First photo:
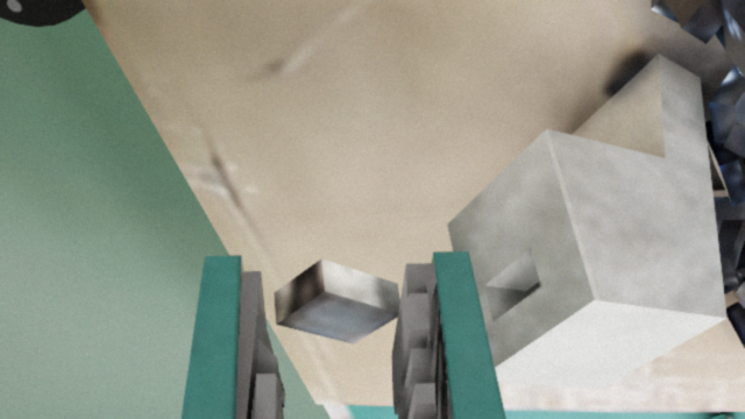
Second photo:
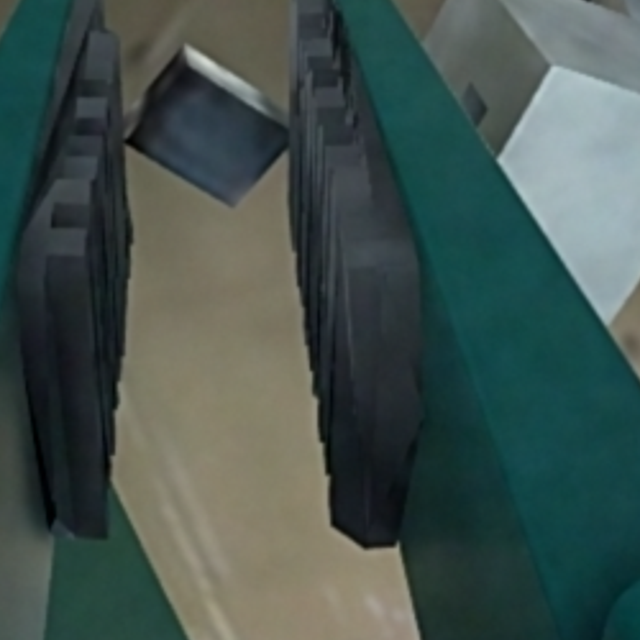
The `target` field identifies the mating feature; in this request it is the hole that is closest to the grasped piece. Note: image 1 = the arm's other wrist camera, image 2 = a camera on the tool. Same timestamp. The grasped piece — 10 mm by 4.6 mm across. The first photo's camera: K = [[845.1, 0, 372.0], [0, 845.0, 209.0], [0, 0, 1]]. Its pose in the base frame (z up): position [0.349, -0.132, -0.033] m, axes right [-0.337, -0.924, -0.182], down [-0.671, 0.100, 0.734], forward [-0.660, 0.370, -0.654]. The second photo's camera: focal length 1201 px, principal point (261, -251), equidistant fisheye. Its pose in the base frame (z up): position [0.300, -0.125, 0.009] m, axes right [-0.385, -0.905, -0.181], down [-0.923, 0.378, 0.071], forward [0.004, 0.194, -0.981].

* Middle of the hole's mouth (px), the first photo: (511, 285)
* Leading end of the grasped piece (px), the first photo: (375, 314)
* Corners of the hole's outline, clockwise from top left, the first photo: (484, 285), (530, 247), (541, 286), (493, 322)
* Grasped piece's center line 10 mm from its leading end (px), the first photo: (317, 297)
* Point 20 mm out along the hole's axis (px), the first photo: (389, 268)
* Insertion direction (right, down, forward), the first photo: [0.88, 0.15, 0.46]
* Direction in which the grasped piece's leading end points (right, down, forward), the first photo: [0.74, 0.29, 0.60]
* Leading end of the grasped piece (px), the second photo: (262, 160)
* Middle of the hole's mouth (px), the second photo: (453, 140)
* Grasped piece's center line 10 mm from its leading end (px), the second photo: (179, 109)
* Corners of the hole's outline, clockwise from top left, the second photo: (470, 80), (488, 109), (434, 200), (419, 169)
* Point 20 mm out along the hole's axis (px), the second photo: (277, 83)
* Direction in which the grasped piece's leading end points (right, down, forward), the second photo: [0.78, 0.59, 0.22]
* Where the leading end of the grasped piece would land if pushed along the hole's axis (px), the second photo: (429, 210)
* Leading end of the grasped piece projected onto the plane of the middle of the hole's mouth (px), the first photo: (488, 326)

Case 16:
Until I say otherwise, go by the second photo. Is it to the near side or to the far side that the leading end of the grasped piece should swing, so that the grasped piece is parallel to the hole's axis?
Near side

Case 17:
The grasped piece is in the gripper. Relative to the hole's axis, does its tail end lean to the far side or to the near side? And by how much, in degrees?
5 deg to the near side

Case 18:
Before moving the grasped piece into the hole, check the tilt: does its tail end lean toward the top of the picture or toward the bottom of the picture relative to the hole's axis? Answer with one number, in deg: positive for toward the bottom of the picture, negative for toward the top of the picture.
-13

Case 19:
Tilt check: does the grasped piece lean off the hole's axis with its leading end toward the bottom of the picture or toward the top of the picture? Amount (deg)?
13 deg down

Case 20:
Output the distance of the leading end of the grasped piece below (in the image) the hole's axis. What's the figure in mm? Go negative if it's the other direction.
8

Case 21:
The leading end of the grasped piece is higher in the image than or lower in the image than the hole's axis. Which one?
Lower

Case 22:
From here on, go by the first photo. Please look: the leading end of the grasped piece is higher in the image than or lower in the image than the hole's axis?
Lower

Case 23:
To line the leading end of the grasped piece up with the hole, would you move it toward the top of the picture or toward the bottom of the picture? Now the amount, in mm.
6 mm up
